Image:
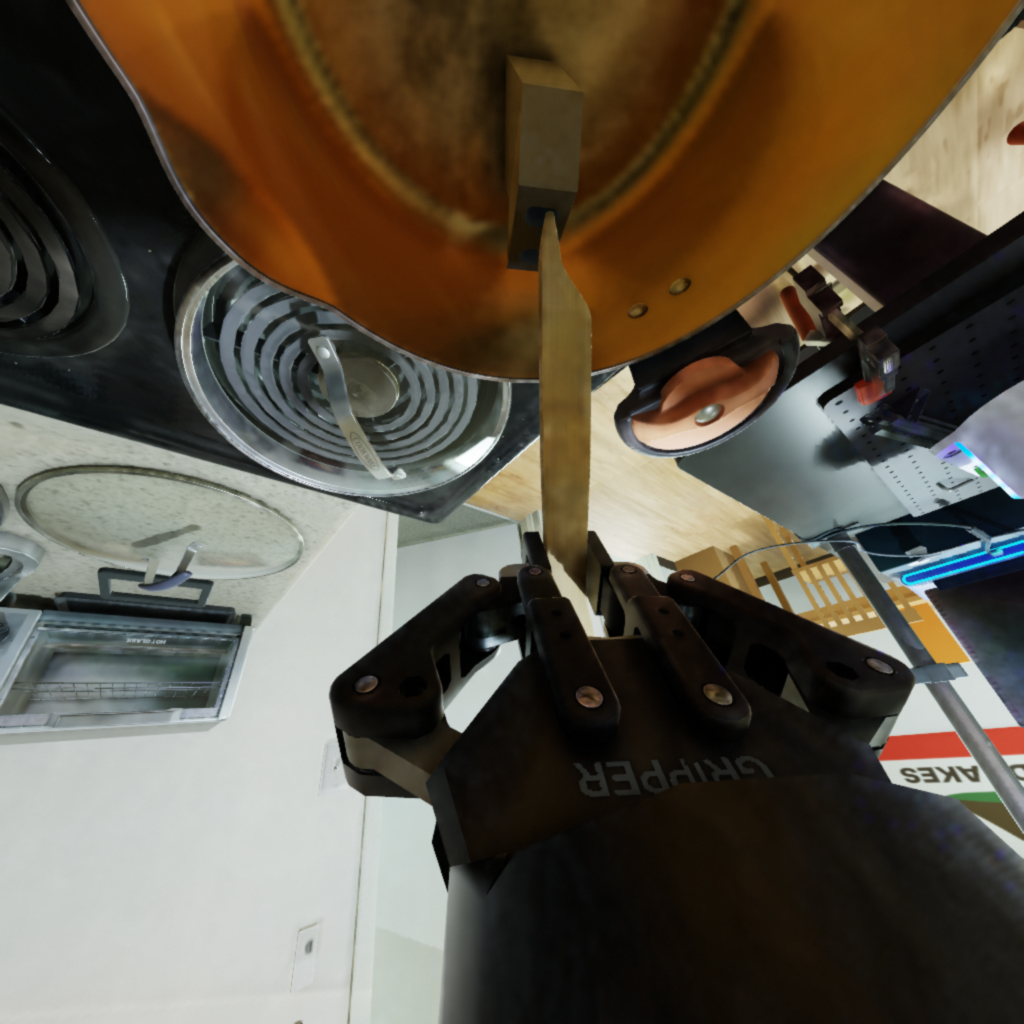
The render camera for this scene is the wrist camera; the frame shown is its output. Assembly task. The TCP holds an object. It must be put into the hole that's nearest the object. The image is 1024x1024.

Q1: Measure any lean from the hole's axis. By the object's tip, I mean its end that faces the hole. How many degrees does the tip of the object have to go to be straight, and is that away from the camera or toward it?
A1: 4.8°, toward the camera

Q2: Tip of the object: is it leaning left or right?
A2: Left.

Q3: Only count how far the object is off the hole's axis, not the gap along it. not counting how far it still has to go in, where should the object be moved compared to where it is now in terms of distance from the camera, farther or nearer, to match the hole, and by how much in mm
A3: farther, 3.8 mm

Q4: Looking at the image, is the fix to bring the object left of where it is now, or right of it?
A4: The fix is to bring it left.

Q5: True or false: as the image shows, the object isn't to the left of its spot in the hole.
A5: True

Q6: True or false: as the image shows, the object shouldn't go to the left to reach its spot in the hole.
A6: False
